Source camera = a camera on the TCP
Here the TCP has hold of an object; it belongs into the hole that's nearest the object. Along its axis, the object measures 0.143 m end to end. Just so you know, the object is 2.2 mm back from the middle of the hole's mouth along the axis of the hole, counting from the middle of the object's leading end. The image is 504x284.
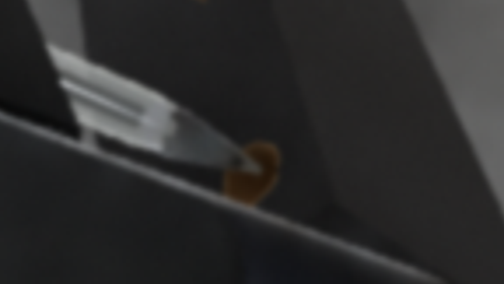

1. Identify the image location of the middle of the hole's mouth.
[250, 175]

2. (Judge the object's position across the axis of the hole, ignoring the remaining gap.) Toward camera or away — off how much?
4.0 mm toward the camera.

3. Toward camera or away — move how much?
4.0 mm away from the camera.

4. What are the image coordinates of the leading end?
[259, 170]

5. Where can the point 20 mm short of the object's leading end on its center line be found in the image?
[121, 109]

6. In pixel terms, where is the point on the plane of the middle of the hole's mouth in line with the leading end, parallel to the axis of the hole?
[271, 178]

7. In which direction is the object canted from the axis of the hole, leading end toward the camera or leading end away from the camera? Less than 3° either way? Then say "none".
toward

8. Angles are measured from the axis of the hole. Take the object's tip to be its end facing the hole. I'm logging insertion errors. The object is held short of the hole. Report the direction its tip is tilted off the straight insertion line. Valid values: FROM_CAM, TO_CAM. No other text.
TO_CAM

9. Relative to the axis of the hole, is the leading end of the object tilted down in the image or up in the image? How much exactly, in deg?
up, 10°

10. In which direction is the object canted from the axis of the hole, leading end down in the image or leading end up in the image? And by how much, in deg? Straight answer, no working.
up, 10°
